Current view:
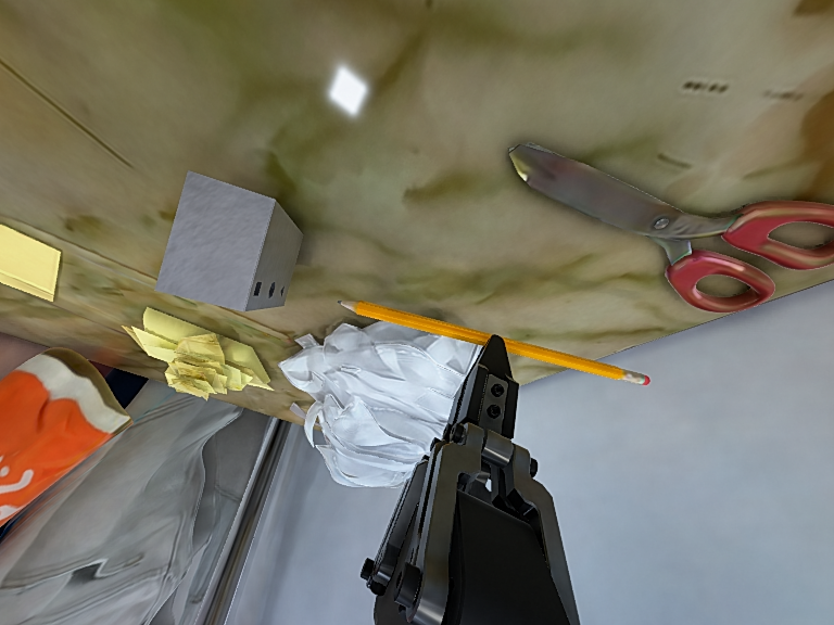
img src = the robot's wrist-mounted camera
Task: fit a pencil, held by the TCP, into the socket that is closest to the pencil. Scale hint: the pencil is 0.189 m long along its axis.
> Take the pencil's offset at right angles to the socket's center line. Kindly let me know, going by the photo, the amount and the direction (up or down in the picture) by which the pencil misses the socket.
Up, 2.9 mm
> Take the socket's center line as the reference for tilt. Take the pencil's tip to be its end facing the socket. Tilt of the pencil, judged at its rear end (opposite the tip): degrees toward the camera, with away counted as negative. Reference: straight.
7°
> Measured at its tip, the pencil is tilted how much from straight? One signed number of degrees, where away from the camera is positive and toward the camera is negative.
+7°
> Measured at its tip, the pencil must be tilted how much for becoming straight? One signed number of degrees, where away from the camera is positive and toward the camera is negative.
-7°
